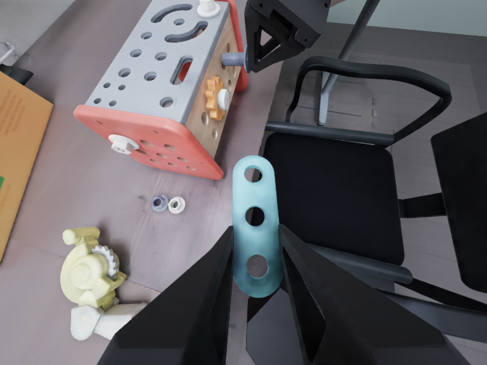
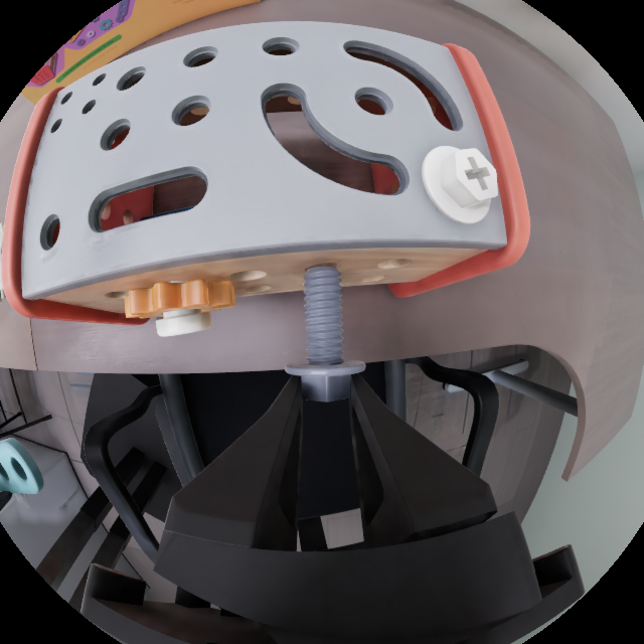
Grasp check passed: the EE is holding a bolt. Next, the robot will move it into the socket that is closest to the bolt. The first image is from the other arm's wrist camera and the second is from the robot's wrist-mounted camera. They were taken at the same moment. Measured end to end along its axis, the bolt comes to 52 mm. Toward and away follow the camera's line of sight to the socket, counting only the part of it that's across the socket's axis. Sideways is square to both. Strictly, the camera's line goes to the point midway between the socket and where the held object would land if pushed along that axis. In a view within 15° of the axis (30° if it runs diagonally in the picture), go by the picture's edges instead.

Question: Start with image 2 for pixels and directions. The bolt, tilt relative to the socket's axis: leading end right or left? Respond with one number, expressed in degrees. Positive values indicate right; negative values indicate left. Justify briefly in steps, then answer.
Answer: Leading end at (323, 270)
50 mm back along its center line: (326, 390)
If it were straight, that would be at (337, 389)
The difference has a component of 10.3 px left
At about 2.42 px/mm, that's 10.3 / 2.42 = 4.3 mm
Its rear end leans asin(4.3 / 50) = 5° that way, so its leading end points right
Answer: 5
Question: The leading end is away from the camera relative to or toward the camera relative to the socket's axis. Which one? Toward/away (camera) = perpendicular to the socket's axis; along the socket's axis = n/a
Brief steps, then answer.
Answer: Image 2: leading end at (323, 270), socket at (323, 268)
Image 1: leading end at (223, 59), socket at (223, 65)
Let g be the gap along the axis, d the offset away from image 2's camera, and s the offset to the right in image 2
s ≈ -0.3 mm
In image 2 it looks 0.8 mm out along the axis: 0.97 g + 0.24 d = 0.8
In image 1 it looks -7.1 mm across the axis (down is positive): 0.75 d - 0.66 s = -7.1
Solving: g = 3.2 mm, d = -9.7 mm
Answer: toward
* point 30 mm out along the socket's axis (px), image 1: (241, 63)
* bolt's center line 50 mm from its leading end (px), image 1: (255, 58)
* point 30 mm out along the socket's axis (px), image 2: (331, 333)
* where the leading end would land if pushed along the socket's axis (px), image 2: (322, 262)
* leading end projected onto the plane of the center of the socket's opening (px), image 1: (221, 59)
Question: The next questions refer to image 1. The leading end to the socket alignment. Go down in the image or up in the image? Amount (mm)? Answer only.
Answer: down, 7.2 mm
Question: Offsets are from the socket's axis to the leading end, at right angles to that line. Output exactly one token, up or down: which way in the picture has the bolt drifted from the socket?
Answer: up
